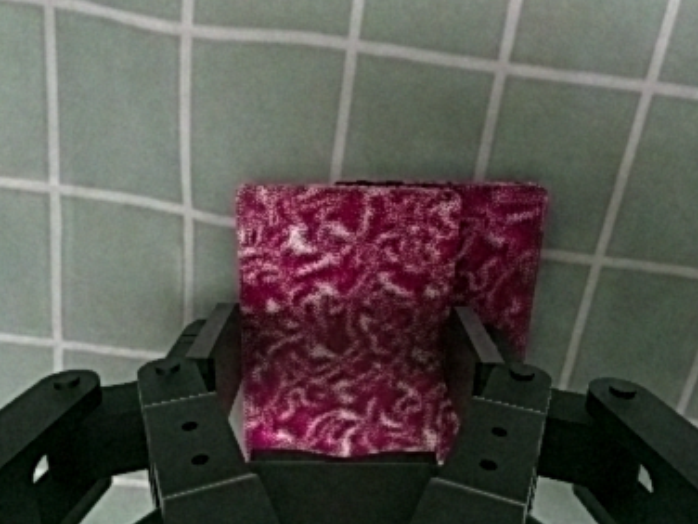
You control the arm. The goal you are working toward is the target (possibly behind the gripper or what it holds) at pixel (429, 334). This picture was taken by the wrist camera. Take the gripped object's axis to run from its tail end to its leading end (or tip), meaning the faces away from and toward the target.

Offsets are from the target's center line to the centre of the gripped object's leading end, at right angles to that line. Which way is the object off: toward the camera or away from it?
Toward the camera, 5 mm.

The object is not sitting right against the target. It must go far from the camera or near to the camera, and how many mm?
Far from the camera, by 5 mm.

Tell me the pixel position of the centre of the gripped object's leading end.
(343, 339)

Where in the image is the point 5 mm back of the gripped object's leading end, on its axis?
(343, 346)

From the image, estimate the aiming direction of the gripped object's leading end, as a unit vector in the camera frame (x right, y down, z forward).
[0.00, -0.29, 0.96]

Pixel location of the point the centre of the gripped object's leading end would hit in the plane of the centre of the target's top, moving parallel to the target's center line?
(343, 333)

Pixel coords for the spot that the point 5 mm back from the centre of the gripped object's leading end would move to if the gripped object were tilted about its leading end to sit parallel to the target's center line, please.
(343, 346)
